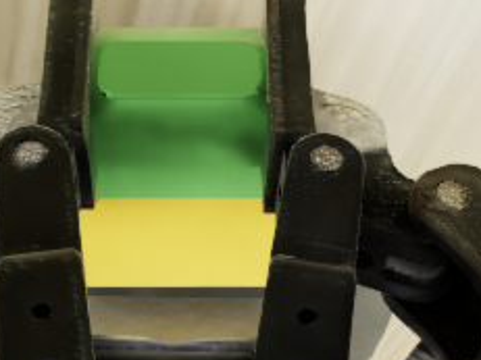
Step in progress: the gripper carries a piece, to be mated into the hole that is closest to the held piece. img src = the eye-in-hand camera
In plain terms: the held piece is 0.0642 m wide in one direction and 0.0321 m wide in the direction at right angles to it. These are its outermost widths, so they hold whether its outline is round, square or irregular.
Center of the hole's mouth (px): (186, 237)
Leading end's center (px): (185, 224)
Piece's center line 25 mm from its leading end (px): (183, 179)
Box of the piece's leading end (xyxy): [49, 165, 320, 287]
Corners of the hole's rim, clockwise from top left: (64, 177), (310, 181), (313, 299), (55, 295)
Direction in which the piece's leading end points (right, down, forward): [-0.02, 0.37, 0.93]
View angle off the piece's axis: 23.4 deg
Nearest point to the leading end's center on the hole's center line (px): (186, 213)
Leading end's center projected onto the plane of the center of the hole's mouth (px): (185, 247)
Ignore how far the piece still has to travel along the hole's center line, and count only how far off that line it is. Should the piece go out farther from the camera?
Yes
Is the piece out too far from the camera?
No
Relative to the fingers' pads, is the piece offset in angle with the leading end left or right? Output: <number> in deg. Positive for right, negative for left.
2.0
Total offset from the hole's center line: 3 mm
